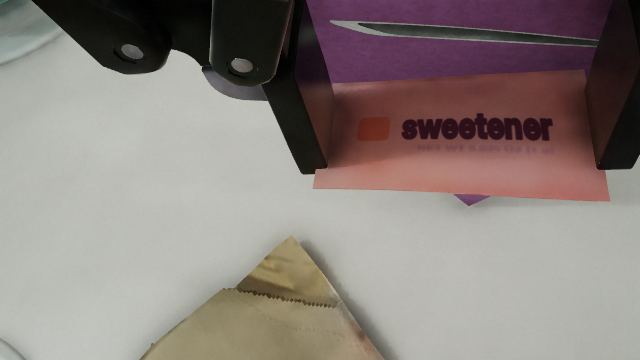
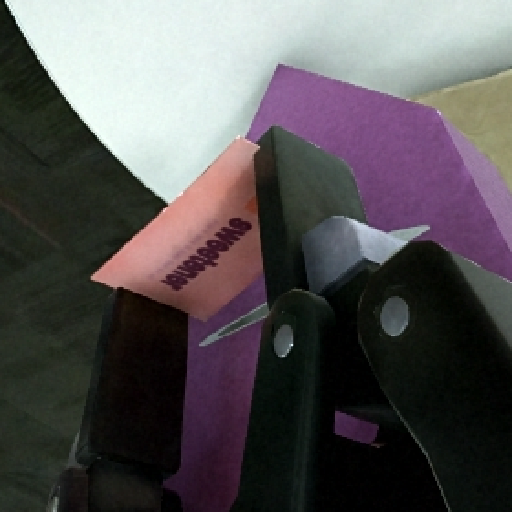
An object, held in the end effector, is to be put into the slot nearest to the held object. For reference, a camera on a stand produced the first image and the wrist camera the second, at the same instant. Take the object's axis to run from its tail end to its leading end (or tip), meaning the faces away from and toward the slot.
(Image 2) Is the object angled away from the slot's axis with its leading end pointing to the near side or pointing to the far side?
Near side
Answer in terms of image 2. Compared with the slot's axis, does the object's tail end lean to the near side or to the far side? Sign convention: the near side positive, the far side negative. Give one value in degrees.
-4
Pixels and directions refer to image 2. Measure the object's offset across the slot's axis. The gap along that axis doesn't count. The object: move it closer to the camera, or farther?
Farther
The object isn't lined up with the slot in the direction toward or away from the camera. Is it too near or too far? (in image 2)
Too near
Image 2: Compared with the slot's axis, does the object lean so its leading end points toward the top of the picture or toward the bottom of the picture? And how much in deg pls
9° up
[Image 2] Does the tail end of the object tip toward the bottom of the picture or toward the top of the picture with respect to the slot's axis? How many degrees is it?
9° down
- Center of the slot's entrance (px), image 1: [477, 33]
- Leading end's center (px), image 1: [453, 74]
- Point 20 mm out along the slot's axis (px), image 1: [466, 98]
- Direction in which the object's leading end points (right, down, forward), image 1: [0.10, -0.88, 0.47]
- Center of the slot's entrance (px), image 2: [299, 292]
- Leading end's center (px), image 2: [272, 267]
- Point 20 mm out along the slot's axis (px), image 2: [246, 257]
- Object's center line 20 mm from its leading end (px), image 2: [204, 237]
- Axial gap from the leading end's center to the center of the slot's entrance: 15.0 mm
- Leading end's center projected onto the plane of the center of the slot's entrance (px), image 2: [312, 294]
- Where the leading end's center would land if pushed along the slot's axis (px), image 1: [461, 27]
